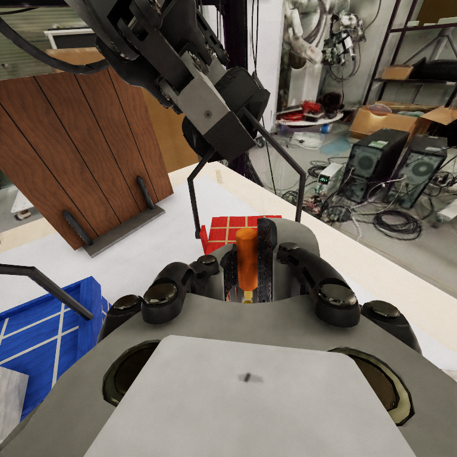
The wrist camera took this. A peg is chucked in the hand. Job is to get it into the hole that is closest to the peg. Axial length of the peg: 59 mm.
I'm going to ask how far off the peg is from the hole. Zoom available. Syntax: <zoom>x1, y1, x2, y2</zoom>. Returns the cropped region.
<zoom>210, 240, 310, 340</zoom>
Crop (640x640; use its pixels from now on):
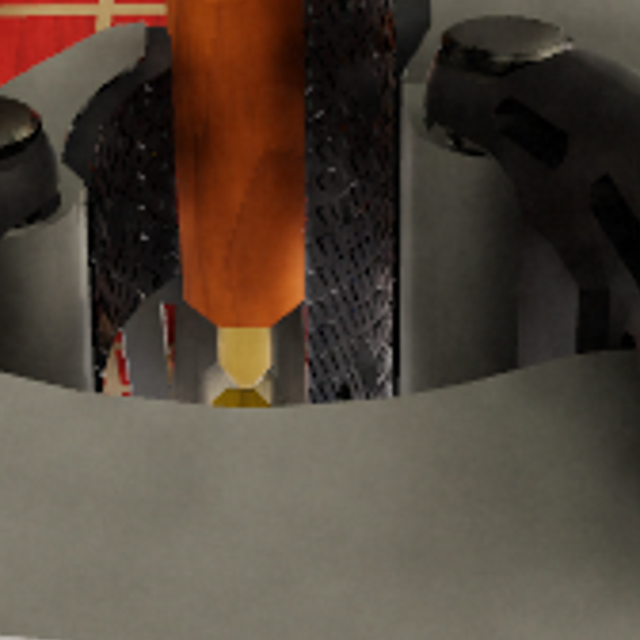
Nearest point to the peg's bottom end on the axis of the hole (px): (239, 382)
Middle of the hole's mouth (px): (239, 391)
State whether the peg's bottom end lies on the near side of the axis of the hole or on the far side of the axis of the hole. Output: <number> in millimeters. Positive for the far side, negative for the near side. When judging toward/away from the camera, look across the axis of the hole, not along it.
0.5
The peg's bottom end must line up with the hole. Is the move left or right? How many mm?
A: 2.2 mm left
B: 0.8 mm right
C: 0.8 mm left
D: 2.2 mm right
C
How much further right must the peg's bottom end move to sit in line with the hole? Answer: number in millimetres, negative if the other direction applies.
-0.8
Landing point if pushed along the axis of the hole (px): (246, 386)
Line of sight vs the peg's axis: 39°
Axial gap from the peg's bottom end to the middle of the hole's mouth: 2.0 mm
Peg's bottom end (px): (245, 378)
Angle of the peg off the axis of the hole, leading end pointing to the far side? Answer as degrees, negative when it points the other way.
-12
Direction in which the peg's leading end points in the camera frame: [0.07, 0.85, 0.51]
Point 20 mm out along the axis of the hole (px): (236, 300)
